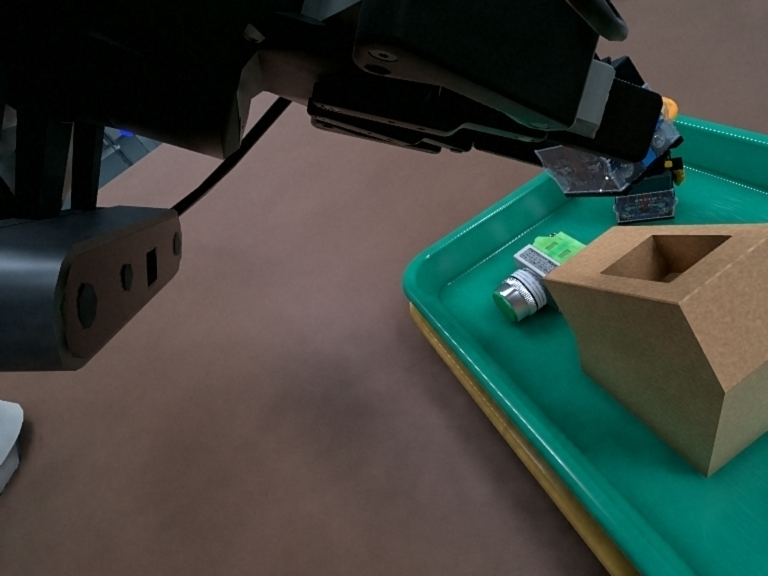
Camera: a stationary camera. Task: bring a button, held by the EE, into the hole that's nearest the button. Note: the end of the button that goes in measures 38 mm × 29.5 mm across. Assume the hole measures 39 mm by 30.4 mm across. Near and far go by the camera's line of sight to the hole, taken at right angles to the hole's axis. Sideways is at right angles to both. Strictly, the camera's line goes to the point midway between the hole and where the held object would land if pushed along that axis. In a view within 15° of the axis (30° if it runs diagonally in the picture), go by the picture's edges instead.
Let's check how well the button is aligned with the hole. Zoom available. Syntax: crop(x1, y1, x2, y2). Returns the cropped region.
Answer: crop(518, 130, 768, 380)
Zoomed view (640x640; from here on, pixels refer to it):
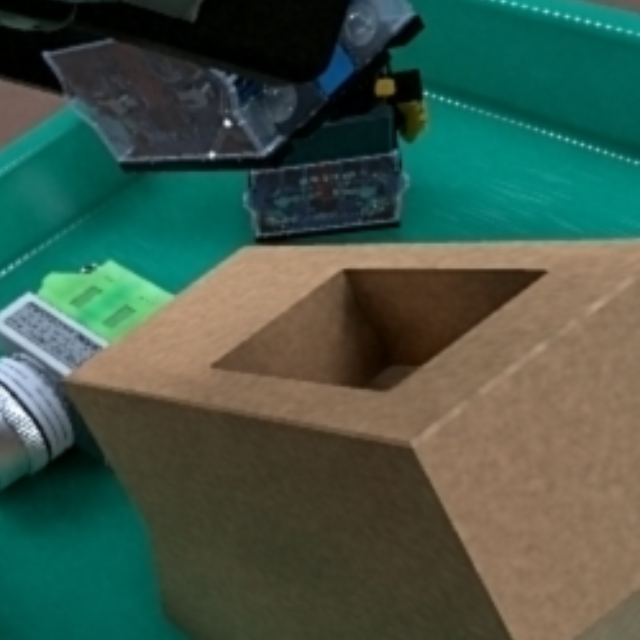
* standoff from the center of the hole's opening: 38.1 mm
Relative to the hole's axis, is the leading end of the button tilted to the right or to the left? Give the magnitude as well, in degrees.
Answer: 5° right
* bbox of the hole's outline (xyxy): [206, 267, 552, 392]
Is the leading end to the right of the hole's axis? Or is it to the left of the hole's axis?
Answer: right
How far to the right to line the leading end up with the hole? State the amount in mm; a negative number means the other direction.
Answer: -1.3
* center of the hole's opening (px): [362, 323]
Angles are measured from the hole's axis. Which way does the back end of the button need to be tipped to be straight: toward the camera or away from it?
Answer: The back end needs to be tipped away from the camera.
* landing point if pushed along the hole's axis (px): [370, 317]
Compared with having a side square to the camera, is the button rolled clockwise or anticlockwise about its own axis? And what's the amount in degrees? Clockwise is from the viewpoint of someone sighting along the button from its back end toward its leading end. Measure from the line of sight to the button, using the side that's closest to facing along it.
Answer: 33° anticlockwise
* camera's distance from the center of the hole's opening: 21.2 cm
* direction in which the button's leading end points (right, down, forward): [0.66, 0.71, 0.27]
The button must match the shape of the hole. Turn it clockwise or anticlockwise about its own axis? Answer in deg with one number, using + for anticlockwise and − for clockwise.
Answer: 1
